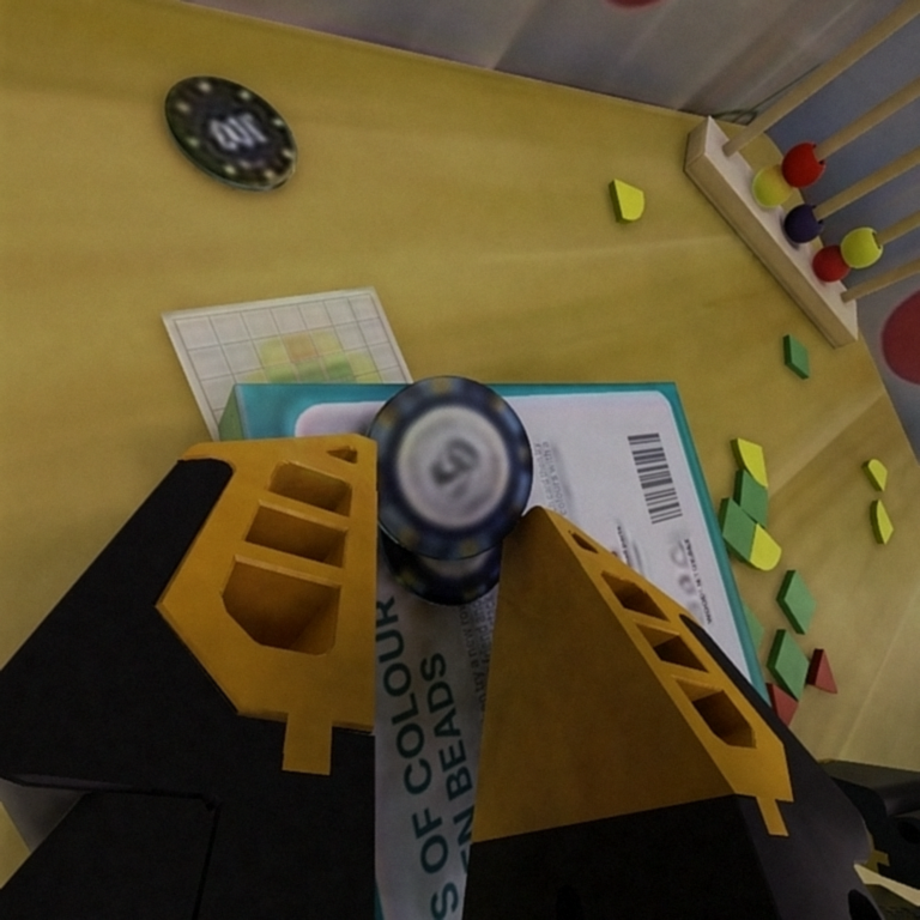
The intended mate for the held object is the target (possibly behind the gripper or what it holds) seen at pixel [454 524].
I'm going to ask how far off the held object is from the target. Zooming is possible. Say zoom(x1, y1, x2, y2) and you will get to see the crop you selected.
zoom(160, 250, 600, 690)
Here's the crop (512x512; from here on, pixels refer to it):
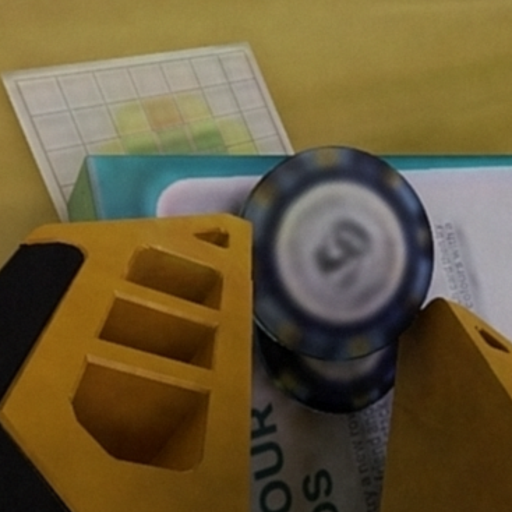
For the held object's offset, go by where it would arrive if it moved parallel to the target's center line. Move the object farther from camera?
Yes
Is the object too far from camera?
No
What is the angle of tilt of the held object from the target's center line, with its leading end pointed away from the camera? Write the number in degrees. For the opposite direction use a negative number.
11
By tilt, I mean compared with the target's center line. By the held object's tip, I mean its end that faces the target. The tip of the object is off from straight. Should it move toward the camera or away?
toward
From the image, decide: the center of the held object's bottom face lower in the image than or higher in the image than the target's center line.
Higher
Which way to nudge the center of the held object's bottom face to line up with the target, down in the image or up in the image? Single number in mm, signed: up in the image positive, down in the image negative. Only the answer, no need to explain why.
-13
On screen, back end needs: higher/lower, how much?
Higher, 8°
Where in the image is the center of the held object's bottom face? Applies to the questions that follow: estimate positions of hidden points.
(336, 253)
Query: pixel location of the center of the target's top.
(341, 319)
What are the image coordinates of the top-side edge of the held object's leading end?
(308, 150)
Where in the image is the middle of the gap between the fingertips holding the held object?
(334, 277)
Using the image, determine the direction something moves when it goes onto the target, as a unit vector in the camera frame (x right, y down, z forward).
[-0.52, 0.23, 0.82]
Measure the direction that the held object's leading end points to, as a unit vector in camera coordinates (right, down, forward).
[-0.39, 0.05, 0.92]
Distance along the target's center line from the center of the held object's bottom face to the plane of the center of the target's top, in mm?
17 mm
